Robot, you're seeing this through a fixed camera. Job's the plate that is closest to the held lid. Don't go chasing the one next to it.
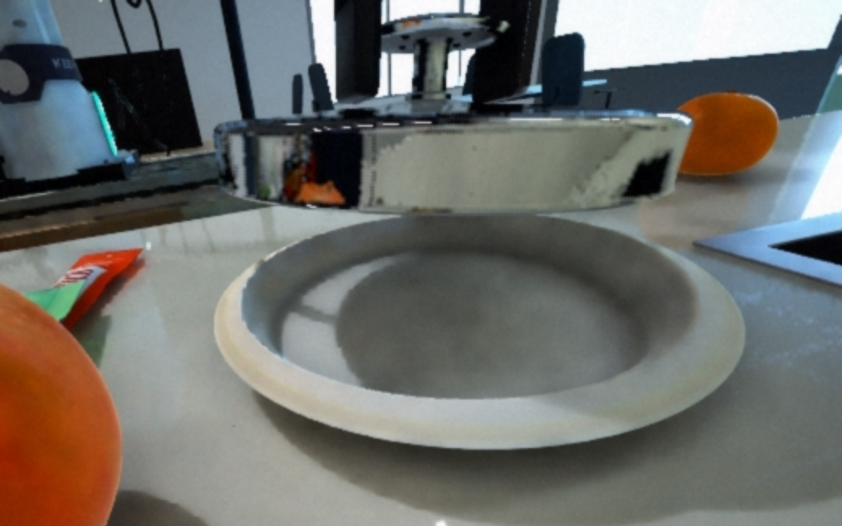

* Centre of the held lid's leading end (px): (421, 180)
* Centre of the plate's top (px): (440, 271)
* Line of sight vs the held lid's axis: 84 deg
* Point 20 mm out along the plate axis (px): (442, 212)
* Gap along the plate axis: 28.4 mm
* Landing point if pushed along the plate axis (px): (420, 261)
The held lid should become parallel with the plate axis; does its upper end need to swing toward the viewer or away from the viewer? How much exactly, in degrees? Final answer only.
5 deg toward
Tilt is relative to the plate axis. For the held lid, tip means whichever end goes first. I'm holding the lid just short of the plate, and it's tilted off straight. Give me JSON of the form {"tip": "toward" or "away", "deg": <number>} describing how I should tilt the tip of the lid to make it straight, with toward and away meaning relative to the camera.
{"tip": "away", "deg": 5}
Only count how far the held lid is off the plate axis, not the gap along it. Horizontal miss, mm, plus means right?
-7.0 mm
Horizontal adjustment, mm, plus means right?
7.0 mm
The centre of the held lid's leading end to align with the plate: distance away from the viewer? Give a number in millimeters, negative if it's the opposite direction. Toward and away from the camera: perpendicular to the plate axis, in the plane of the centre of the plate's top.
-9.5
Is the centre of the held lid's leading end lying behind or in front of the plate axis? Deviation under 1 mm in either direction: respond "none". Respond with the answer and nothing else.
Behind
